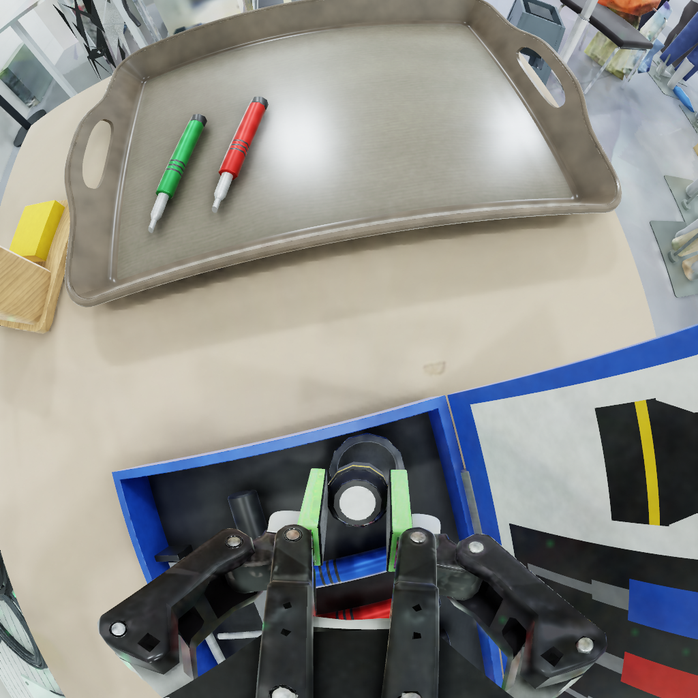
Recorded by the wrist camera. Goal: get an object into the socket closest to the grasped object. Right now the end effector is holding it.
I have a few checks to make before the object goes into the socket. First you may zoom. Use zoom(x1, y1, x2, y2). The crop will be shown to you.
zoom(290, 410, 450, 570)
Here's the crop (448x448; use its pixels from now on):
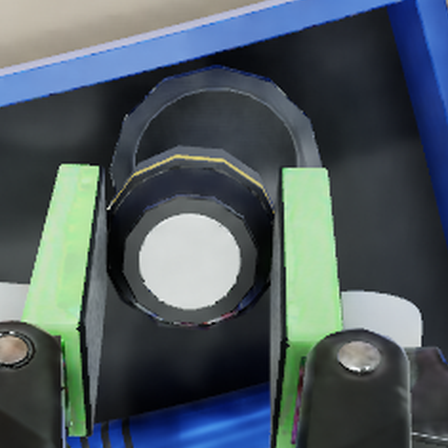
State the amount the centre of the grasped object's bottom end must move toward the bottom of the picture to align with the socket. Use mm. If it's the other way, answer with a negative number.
-7.1
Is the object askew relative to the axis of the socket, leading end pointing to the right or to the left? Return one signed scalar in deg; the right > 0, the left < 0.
1
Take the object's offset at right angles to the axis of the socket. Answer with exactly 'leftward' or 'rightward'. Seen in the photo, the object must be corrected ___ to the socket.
rightward
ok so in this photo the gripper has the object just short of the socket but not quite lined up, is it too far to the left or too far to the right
too far to the left
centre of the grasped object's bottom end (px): [193, 225]
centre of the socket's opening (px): [216, 172]
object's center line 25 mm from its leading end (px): [189, 263]
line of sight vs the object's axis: 13°
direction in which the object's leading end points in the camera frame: [0.05, 0.17, 0.98]
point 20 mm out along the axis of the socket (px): [218, 194]
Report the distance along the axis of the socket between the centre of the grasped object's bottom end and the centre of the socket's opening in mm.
Unclear from nearly end-on: about 0 to 19 mm. A side view would settle it.
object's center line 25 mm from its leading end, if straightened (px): [191, 264]
